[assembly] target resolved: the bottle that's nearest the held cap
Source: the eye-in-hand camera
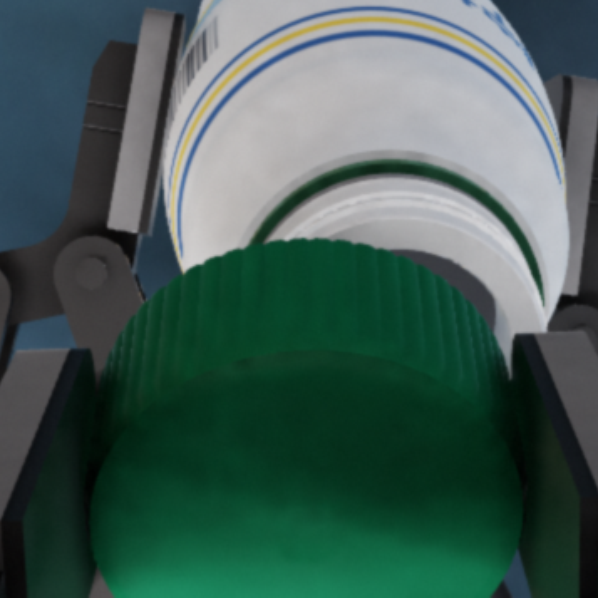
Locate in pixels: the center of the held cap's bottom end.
(306, 409)
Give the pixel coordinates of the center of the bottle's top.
(397, 360)
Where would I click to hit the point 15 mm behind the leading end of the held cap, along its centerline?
(308, 514)
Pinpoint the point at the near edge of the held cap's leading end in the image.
(283, 237)
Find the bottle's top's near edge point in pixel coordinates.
(382, 213)
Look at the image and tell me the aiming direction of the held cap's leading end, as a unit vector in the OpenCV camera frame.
[-0.07, -0.45, 0.89]
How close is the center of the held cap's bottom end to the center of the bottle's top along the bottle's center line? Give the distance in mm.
16 mm
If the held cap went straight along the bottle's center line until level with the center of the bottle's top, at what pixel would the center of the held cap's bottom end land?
(304, 350)
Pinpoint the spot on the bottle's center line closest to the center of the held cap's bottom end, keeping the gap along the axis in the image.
(408, 420)
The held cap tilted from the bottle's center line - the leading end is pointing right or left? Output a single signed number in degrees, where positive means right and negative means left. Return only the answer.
+1
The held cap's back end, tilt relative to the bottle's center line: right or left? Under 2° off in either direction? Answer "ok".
ok
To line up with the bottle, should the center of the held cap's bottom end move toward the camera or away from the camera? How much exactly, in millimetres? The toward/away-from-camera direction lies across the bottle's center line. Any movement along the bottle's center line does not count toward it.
Away, 2 mm
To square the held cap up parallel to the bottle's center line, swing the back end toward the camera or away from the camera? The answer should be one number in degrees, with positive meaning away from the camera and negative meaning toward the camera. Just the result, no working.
-15
